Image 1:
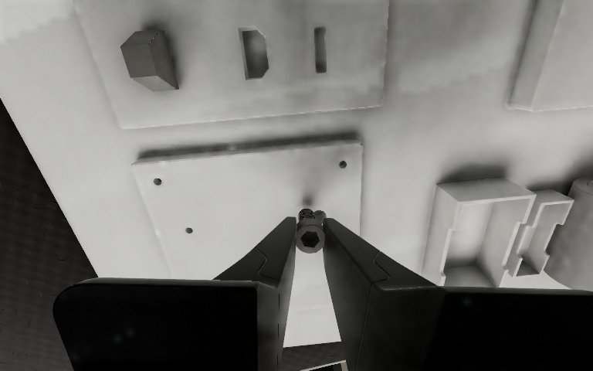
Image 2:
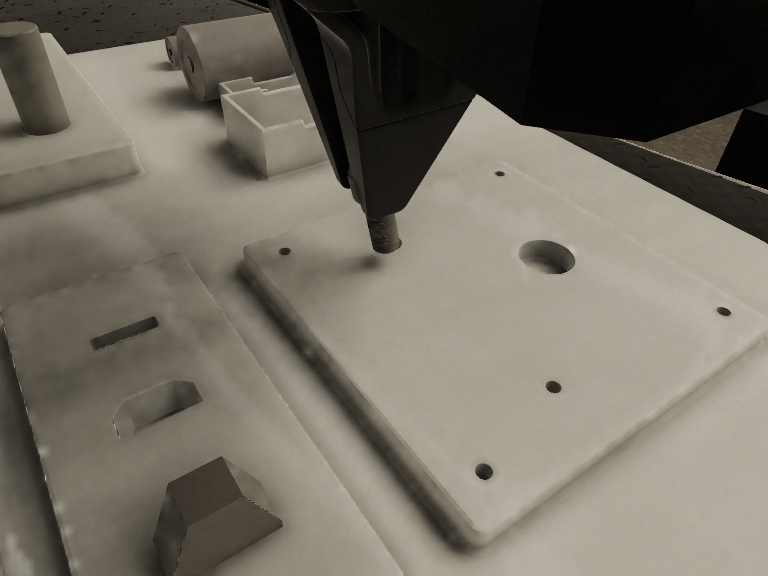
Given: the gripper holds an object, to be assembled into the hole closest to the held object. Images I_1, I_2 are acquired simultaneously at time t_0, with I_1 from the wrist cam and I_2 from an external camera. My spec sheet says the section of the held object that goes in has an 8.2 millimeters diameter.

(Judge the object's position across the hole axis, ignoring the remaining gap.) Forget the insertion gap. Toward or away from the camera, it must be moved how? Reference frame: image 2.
Away from the camera

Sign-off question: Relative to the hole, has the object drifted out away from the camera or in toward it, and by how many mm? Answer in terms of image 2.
In toward the camera, 9 mm

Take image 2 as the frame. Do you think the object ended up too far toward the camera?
Yes

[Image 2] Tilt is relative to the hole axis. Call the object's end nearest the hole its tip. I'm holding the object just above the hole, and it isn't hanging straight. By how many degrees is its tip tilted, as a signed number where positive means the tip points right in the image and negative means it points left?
10°

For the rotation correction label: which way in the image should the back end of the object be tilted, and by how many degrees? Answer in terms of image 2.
Right, 10°

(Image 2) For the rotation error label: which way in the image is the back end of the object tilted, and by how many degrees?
Left, 10°

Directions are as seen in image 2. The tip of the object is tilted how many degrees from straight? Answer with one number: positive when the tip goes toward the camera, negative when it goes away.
-8°

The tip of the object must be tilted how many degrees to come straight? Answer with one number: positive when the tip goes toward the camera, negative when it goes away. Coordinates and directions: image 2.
+8°
